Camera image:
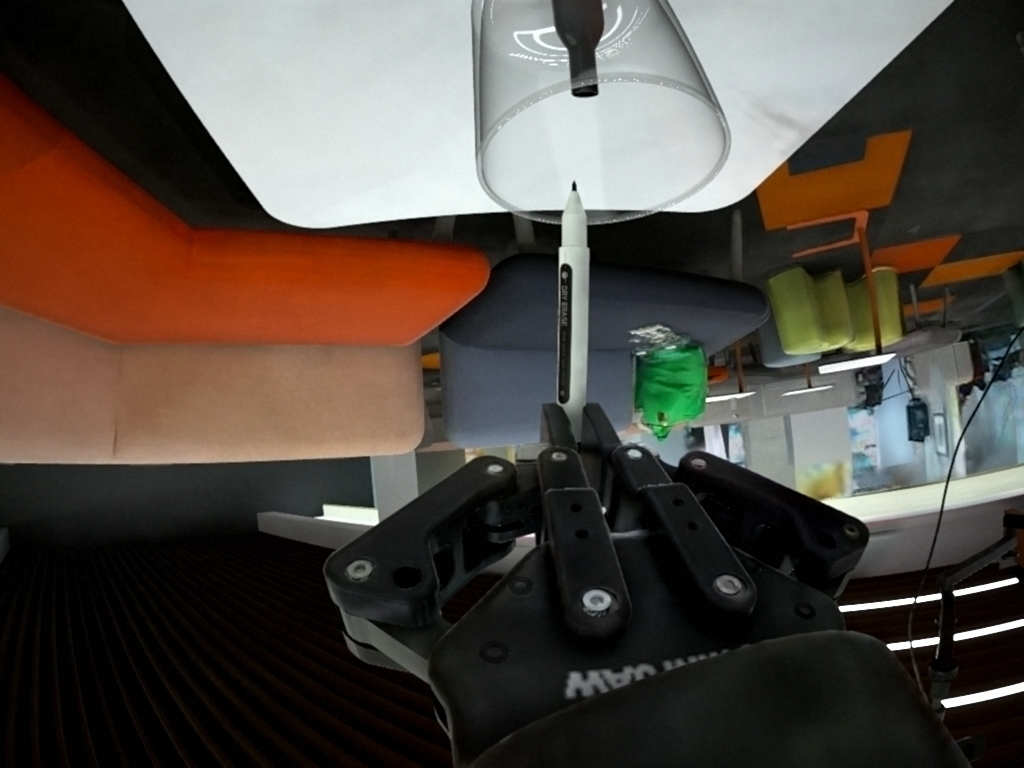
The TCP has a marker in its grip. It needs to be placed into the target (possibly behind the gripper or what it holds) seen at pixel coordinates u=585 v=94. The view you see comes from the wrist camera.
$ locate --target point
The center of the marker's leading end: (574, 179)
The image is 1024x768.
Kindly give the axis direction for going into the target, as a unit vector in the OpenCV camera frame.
[-0.07, -0.93, -0.35]
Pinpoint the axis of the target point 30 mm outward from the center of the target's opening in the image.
(590, 170)
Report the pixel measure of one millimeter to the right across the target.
2.7
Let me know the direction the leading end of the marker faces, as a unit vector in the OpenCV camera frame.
[0.01, -0.99, -0.15]
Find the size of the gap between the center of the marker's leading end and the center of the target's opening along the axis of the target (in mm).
33.8 mm
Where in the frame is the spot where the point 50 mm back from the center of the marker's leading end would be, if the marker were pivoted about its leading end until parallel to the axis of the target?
(580, 312)
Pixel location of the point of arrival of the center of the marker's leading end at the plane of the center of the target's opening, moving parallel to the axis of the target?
(567, 91)
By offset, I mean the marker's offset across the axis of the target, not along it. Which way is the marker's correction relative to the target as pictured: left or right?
Right
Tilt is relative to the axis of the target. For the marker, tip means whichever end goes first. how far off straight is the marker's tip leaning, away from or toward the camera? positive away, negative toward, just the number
+12°
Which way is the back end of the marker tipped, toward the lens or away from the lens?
Toward the lens
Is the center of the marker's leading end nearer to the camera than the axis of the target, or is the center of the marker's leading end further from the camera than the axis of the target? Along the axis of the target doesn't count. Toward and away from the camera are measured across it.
nearer
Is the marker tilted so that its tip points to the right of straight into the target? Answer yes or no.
yes
